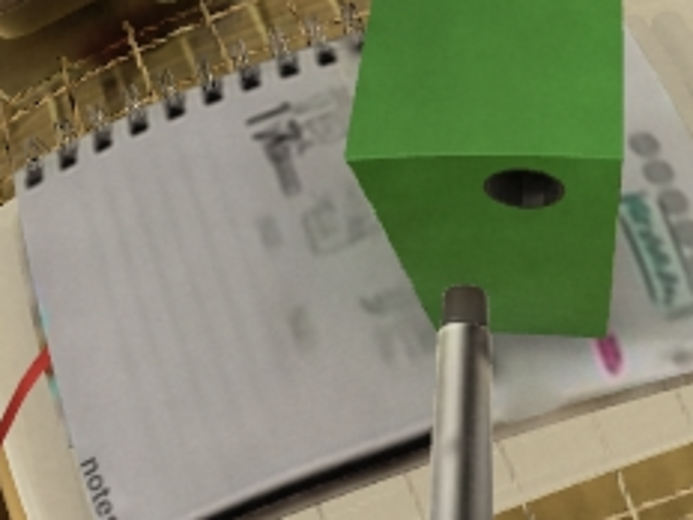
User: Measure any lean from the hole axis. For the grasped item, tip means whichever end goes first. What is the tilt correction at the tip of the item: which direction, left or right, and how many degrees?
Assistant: Right, 3°
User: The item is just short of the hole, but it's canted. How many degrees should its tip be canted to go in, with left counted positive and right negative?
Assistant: -3°
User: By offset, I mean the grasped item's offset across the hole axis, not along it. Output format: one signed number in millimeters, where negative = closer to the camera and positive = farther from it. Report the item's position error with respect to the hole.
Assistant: -4
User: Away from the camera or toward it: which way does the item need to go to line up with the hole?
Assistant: away
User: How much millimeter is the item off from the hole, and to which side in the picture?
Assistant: 9 mm to the left
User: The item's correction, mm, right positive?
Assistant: 9 mm
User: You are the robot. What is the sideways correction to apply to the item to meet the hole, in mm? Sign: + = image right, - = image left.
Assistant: +9 mm
